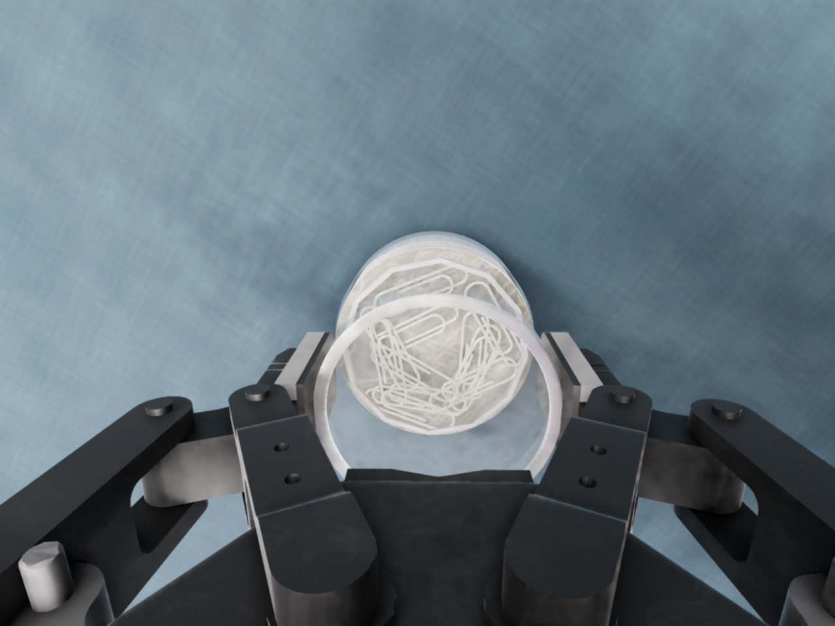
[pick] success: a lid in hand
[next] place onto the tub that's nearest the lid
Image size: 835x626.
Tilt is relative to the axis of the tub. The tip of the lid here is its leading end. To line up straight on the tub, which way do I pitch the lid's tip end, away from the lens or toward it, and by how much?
Away from the lens, 2°

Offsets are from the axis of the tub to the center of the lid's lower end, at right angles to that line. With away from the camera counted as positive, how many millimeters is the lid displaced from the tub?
6.2 mm

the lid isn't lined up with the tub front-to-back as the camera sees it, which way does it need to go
forward, toward the camera

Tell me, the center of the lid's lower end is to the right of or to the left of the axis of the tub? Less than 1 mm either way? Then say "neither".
neither
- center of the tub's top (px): (434, 350)
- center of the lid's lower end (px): (436, 392)
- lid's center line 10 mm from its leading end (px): (437, 410)
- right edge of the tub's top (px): (529, 349)
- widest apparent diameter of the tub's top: 187 px
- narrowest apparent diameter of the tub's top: 173 px
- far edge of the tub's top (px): (436, 435)
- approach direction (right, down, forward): [0.02, -0.28, 0.96]
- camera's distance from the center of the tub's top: 15.4 cm
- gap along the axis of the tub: 15.0 mm
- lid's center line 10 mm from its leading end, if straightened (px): (437, 409)
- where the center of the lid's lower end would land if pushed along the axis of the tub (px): (436, 370)
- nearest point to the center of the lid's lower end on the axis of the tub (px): (434, 370)
